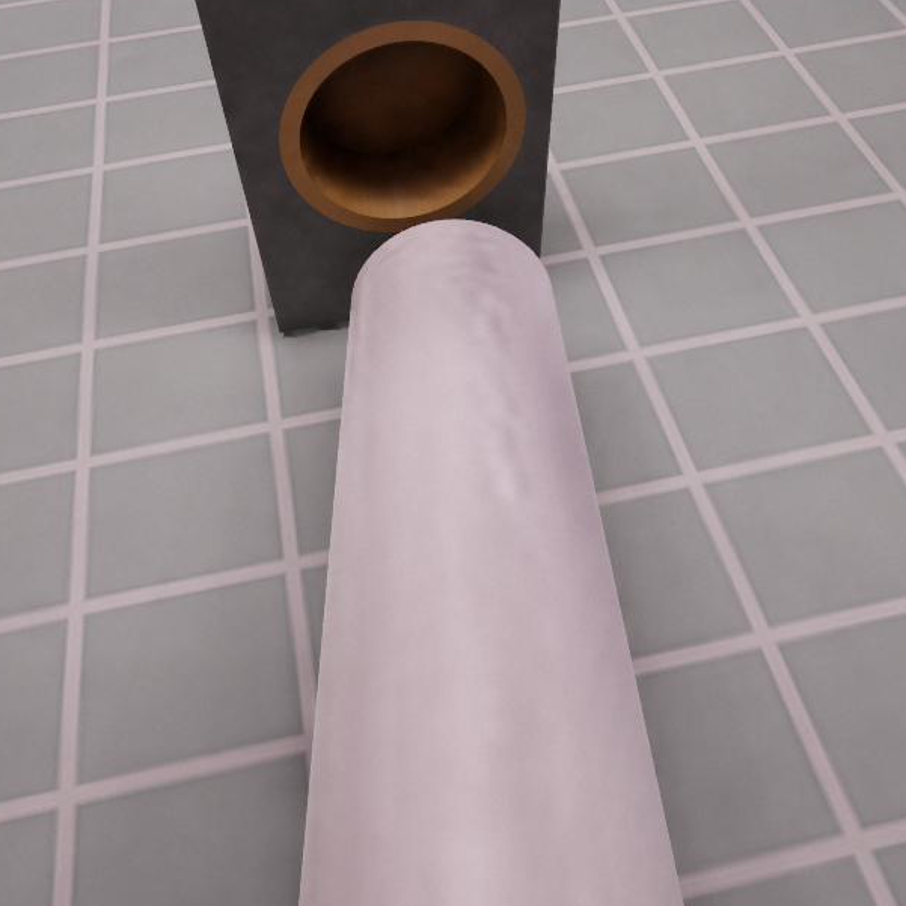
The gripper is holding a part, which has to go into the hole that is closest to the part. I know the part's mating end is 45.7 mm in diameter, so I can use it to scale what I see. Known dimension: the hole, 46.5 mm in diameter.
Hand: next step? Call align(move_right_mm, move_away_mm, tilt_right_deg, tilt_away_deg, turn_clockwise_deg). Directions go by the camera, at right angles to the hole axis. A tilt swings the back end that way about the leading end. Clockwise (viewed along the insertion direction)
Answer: align(0.2, -28.1, 7, 13, 0)
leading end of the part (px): x=451, y=303
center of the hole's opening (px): x=404, y=137
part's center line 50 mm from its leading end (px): x=461, y=459
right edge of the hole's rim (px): x=505, y=107
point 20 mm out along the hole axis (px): x=421, y=195
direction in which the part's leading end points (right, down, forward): [-0.03, -0.64, 0.77]
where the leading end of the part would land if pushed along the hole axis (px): x=430, y=227
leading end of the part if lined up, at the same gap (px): x=427, y=214
